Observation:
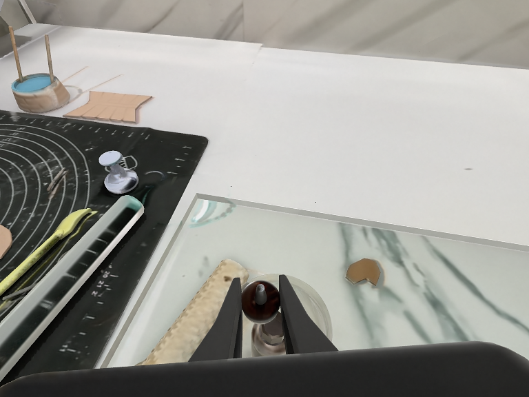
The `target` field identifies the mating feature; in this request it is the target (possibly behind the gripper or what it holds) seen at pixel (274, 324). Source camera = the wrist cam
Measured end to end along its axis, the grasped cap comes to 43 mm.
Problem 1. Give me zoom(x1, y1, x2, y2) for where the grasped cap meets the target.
zoom(200, 230, 330, 360)
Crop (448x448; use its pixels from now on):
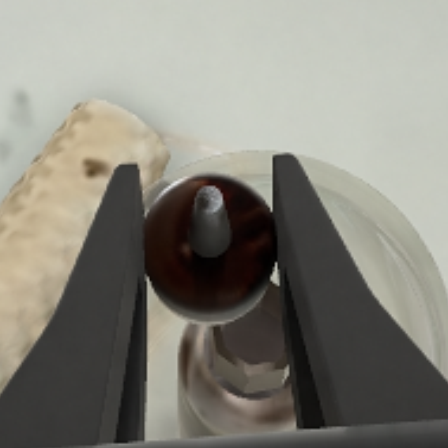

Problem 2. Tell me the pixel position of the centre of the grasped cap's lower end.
(209, 257)

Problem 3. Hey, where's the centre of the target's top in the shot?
(257, 324)

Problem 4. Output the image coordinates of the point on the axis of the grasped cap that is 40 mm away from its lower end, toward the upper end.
(208, 203)

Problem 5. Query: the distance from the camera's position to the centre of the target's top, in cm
17.9 cm

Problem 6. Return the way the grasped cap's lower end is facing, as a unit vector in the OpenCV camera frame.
[-0.01, 0.49, 0.87]

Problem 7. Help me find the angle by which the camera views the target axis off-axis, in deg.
18.3°

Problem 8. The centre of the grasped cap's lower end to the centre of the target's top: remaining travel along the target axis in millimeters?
12 mm

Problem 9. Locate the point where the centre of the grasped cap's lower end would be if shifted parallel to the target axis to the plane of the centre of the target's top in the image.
(208, 284)

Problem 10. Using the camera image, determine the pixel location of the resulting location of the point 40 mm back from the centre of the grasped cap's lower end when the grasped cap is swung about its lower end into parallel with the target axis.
(214, 137)

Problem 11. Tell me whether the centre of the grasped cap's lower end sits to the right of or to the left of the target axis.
Left

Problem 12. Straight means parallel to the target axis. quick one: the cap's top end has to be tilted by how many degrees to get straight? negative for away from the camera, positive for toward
-12.3°

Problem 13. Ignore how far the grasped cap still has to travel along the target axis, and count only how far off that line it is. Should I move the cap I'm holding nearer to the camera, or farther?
I should move it nearer.

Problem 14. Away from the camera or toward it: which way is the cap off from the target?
away
